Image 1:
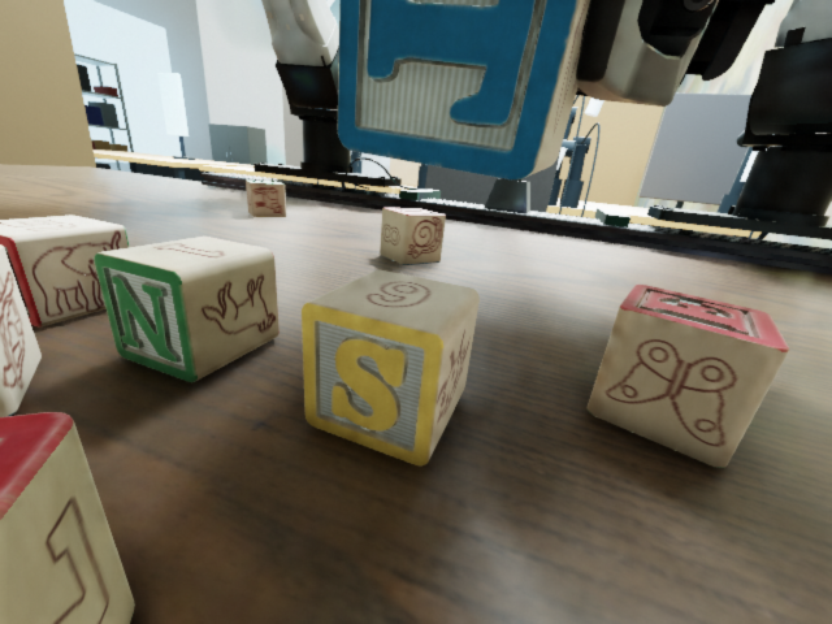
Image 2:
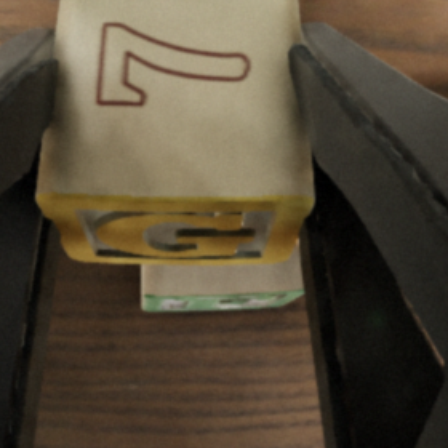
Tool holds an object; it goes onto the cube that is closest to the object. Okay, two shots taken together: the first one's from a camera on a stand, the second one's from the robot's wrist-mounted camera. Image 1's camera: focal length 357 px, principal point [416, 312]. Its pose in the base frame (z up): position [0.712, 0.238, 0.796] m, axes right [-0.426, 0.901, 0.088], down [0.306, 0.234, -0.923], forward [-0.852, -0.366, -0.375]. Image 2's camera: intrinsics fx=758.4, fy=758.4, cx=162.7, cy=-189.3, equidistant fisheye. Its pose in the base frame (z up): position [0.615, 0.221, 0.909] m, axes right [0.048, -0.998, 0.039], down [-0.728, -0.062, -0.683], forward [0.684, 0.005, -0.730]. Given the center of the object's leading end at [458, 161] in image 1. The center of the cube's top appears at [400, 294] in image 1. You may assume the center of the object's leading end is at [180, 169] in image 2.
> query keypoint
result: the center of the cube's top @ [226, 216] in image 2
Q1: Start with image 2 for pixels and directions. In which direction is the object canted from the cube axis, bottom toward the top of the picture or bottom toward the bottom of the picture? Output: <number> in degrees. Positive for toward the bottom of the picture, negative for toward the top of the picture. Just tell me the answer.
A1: 5

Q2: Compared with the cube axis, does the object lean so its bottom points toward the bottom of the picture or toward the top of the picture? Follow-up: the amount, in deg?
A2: 5° down

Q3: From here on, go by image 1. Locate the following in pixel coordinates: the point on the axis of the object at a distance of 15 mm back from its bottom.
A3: [475, 58]

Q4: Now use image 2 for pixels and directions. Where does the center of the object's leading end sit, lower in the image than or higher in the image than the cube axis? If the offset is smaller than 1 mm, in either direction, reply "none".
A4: higher

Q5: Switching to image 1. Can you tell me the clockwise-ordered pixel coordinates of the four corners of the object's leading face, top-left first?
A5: [337, 148], [417, 148], [552, 170], [528, 183]

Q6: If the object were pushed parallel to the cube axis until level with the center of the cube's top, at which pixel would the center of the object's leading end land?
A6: [440, 305]

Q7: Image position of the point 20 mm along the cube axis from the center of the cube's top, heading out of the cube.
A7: [407, 198]

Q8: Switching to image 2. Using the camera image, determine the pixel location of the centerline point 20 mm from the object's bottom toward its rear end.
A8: [178, 113]

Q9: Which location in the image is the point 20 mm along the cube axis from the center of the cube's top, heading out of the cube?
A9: [240, 189]

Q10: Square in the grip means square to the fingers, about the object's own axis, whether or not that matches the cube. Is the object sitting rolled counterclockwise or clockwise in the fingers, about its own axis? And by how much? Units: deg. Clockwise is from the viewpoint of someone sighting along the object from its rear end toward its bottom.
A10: 1° clockwise

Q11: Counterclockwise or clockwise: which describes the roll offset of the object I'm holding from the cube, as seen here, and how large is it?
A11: Clockwise, 2°.

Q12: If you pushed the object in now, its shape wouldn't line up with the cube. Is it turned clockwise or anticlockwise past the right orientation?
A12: It's turned clockwise past it.

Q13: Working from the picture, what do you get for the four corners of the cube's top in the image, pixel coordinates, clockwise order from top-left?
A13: [145, 140], [297, 137], [310, 290], [146, 297]

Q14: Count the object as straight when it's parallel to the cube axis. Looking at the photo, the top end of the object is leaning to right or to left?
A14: left

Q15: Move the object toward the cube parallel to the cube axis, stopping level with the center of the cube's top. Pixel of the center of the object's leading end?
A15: [171, 209]

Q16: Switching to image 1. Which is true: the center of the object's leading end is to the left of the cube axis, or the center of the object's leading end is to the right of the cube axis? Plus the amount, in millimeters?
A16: 8.7 mm right
